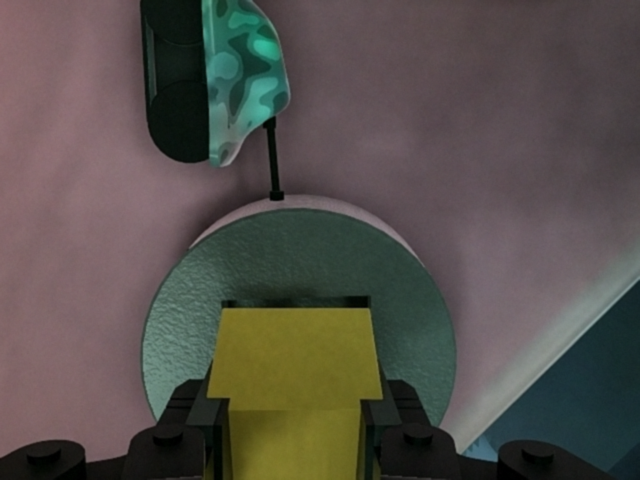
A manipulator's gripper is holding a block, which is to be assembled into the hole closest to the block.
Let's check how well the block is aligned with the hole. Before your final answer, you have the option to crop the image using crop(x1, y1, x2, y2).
crop(70, 150, 400, 480)
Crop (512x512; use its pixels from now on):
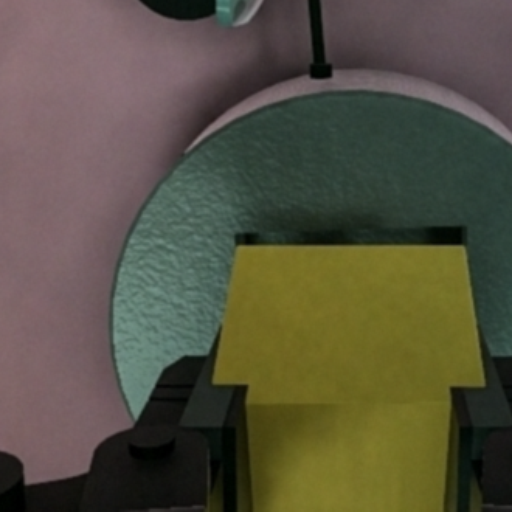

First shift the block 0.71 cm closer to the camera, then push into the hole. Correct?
Not yet. That move goes the wrong way. Swing the block's rear end 19 deg closer to the camera, pivoting on its leading end. Roll it 2 deg counterclockwise, as seen from its rear end. Shift the block 0.71 cm farther from the camera. Then slide it straight in.

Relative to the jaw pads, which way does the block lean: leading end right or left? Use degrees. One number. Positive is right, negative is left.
0

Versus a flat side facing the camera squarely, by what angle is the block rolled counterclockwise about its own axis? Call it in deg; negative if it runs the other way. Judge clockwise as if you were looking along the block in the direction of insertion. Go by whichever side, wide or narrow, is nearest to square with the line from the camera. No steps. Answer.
+1
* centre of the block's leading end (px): (351, 328)
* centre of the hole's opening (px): (355, 334)
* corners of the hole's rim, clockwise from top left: (234, 233), (467, 225), (470, 430), (247, 438)
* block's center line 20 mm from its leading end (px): (350, 421)
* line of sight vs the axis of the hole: 22 deg
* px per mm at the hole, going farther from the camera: 5.4
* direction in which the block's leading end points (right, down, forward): [-0.02, -0.50, 0.87]
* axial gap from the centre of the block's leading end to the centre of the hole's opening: 1.52 cm
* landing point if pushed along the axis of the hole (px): (353, 295)
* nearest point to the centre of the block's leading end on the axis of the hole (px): (353, 370)
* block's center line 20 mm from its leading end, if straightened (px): (347, 382)
